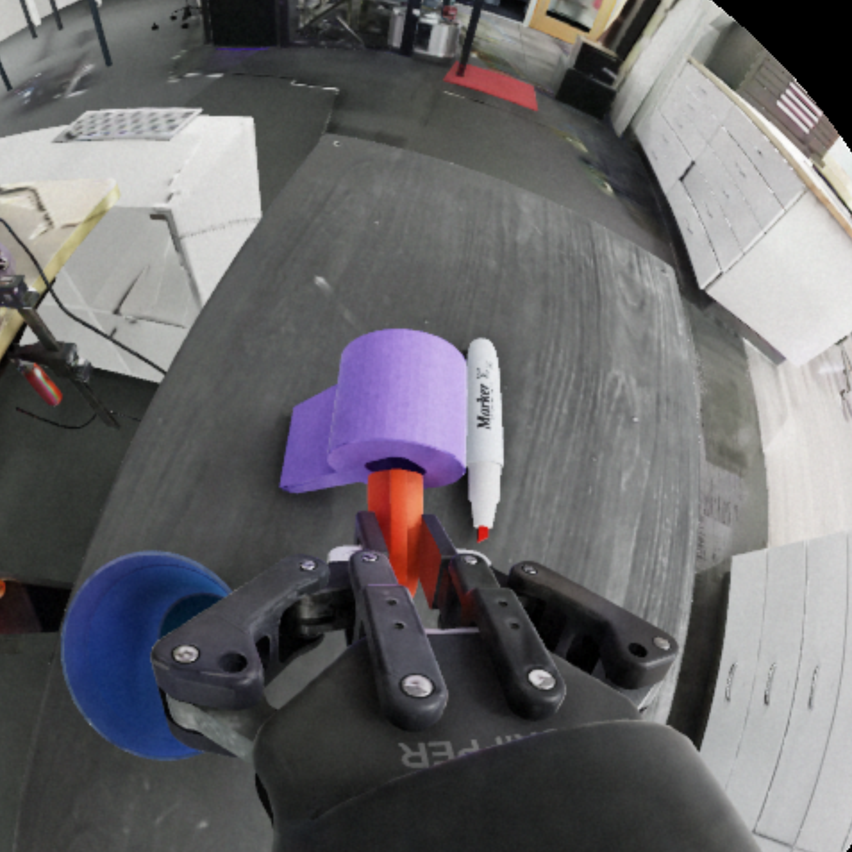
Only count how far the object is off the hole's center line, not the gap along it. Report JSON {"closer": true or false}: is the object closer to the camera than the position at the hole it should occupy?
{"closer": false}

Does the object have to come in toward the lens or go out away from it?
in

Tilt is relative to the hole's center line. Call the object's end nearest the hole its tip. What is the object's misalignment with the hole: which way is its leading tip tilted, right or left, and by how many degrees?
Left, 6 degrees
